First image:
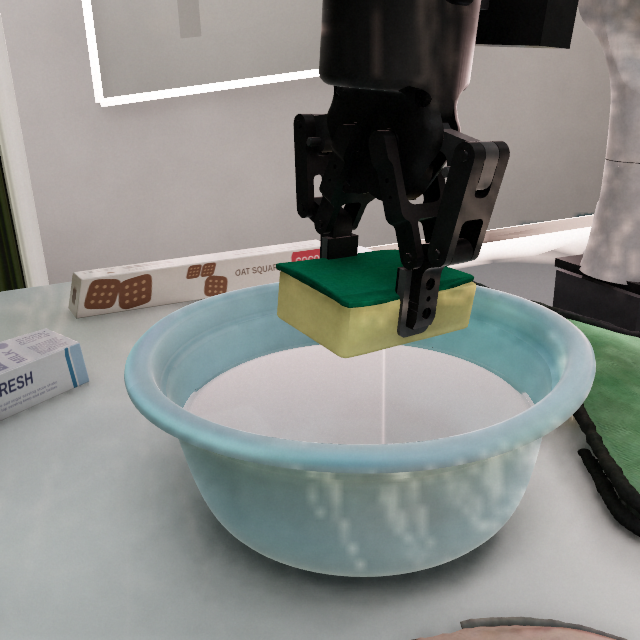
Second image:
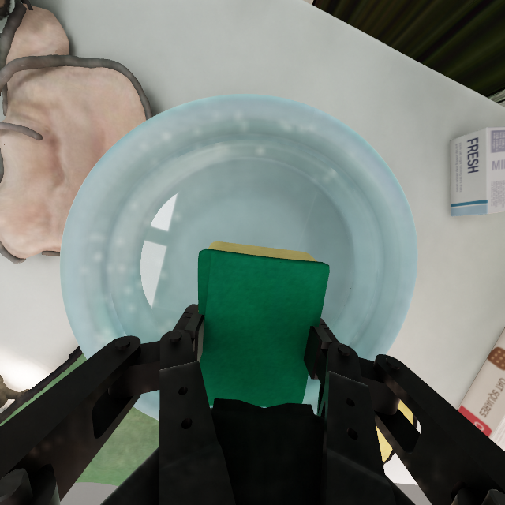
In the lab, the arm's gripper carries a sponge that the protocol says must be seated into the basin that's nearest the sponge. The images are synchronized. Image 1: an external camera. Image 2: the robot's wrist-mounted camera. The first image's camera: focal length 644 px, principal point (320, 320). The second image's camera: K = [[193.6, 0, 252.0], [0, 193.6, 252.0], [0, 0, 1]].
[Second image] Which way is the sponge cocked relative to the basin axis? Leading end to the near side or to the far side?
near side
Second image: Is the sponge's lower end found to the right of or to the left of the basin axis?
left
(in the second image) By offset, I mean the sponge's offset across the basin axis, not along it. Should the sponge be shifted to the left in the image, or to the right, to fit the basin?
It should be shifted to the right.
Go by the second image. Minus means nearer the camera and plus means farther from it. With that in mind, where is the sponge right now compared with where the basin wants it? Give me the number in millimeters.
+9.7 mm
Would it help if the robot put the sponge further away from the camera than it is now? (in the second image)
No
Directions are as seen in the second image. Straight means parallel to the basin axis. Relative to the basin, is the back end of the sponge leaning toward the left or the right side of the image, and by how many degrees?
Toward the left side, 7 degrees
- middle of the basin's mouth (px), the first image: (356, 366)
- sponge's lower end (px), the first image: (371, 322)
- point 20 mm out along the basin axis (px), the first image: (356, 334)
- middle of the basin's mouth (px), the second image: (253, 284)
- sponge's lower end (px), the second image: (253, 311)
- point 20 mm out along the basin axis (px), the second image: (256, 294)
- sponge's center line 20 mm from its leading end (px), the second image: (254, 329)
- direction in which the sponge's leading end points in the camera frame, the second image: [-0.01, -0.26, 0.97]
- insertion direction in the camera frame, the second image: [-0.11, -0.20, 0.97]
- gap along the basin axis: 25.0 mm
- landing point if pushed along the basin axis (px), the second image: (250, 296)
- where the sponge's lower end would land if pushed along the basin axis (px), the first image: (371, 362)
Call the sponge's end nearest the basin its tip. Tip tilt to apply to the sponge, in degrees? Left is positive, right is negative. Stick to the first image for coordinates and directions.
-7°
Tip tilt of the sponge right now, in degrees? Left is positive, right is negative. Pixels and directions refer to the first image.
+7°
